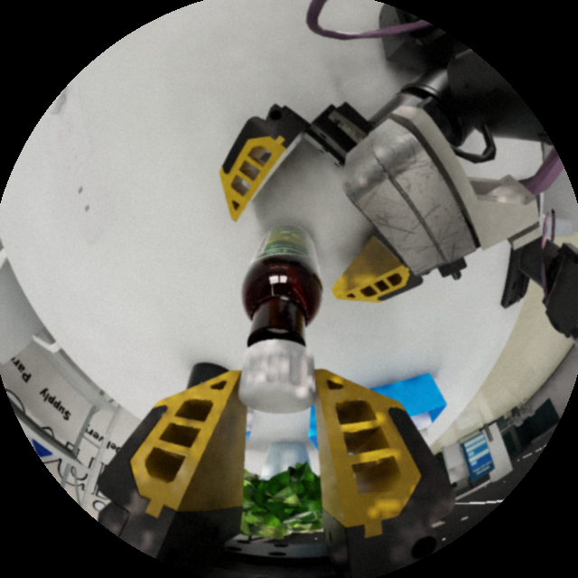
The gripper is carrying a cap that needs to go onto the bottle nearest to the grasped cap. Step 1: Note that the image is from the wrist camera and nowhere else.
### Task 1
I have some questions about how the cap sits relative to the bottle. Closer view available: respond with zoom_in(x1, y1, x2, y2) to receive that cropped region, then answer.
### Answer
zoom_in(190, 290, 320, 420)
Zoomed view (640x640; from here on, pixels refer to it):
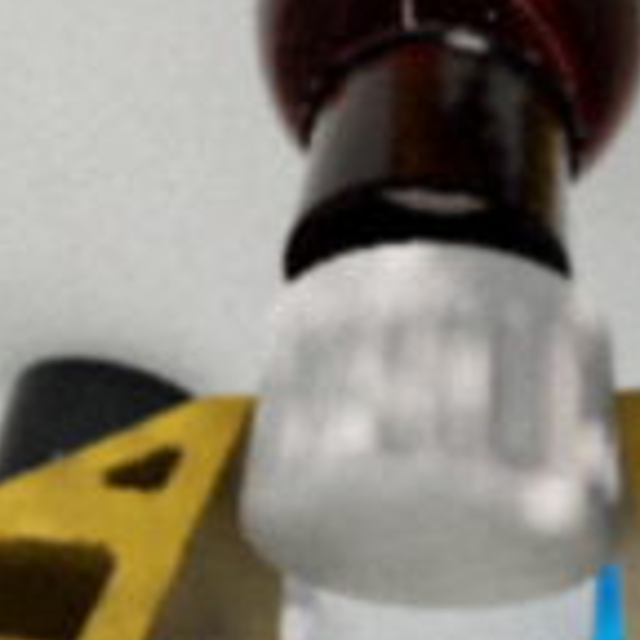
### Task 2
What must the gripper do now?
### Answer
Swing the cap's back end 5.3° towards the camera, pivoting on its leading end. Move the cap 1.8 mm left and 2.9 mm towards the camera. Then guide it straight on.
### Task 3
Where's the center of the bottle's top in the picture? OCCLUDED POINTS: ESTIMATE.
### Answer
[426, 282]
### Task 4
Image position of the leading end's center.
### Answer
[440, 346]
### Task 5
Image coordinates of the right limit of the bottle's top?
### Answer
[572, 294]
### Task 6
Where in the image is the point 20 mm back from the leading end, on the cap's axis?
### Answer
[427, 560]
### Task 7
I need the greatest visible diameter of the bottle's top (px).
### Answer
291 px
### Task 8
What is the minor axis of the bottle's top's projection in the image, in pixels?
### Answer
190 px
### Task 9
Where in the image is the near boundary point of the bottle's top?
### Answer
[435, 175]
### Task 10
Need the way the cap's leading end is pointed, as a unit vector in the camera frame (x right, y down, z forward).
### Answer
[0.02, -0.61, 0.79]
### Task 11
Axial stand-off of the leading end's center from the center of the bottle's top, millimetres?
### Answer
4.8 mm
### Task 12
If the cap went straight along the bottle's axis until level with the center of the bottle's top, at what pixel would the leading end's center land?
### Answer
[444, 305]
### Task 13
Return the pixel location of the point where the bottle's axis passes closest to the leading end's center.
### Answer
[422, 324]
